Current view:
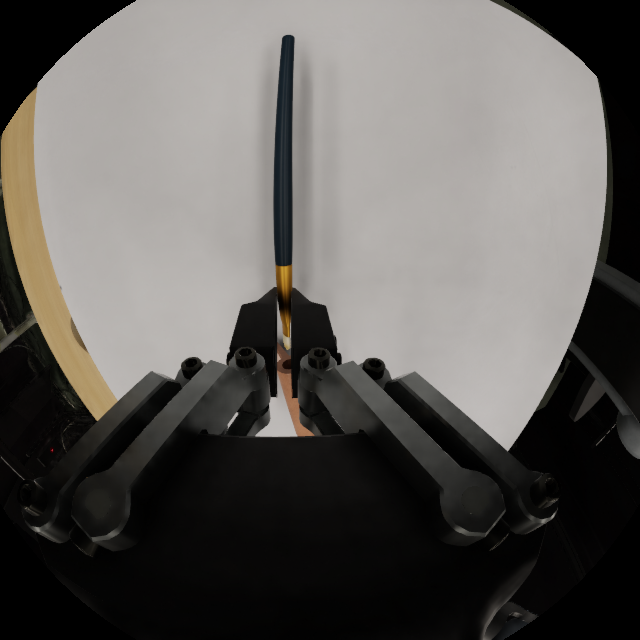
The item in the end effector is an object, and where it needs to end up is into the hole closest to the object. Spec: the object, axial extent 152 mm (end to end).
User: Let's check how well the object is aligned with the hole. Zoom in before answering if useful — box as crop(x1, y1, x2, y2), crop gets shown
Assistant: crop(230, 300, 330, 400)
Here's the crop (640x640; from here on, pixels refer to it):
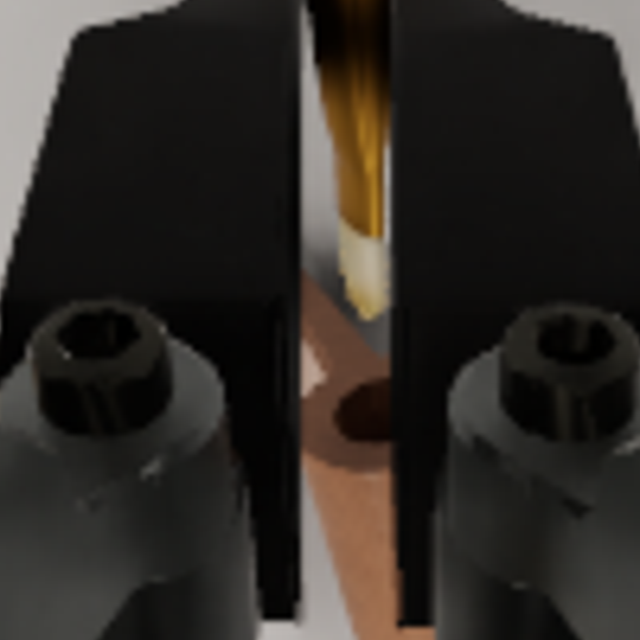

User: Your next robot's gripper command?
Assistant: Swing the object's back end 8 deg left, pivoting on its leading end. Shift the object 1.8 mm closer to the camera. Then push it straight in.

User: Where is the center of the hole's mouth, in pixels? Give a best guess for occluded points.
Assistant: [384, 410]

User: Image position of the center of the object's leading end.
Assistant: [366, 316]

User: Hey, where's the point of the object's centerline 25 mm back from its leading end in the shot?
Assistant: [352, 26]

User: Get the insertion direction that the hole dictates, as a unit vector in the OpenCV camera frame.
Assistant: [0.12, 0.86, 0.49]

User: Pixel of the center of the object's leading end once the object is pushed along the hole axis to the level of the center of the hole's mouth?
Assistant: [385, 396]
